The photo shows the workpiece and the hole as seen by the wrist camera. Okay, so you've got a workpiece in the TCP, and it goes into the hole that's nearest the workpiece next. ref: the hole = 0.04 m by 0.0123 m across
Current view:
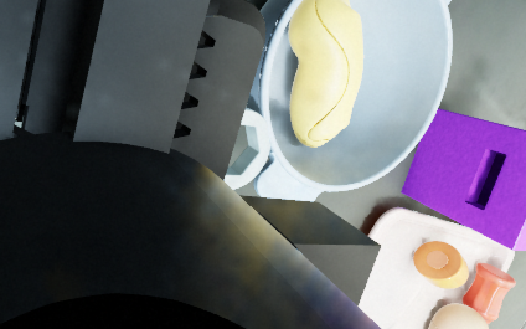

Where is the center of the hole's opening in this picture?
[485, 179]

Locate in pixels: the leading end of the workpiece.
[262, 151]

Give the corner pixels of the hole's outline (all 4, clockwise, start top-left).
[486, 148], [507, 154], [483, 210], [464, 201]

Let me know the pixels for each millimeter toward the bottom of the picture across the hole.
1.5

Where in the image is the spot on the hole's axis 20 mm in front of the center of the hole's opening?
[467, 176]

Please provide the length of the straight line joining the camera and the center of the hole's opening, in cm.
31.6 cm

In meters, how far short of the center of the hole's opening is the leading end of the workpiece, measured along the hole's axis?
0.1808 m

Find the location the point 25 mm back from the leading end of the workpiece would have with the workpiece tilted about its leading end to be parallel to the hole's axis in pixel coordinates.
[217, 145]

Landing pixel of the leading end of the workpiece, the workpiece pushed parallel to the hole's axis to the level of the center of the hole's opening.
[482, 179]

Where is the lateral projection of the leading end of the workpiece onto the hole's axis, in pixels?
[264, 150]

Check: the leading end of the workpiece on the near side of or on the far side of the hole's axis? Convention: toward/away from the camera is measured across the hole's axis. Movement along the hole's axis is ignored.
far side

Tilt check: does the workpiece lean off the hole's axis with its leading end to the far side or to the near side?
far side

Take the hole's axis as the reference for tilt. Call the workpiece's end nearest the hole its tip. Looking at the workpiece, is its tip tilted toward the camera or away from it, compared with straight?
away
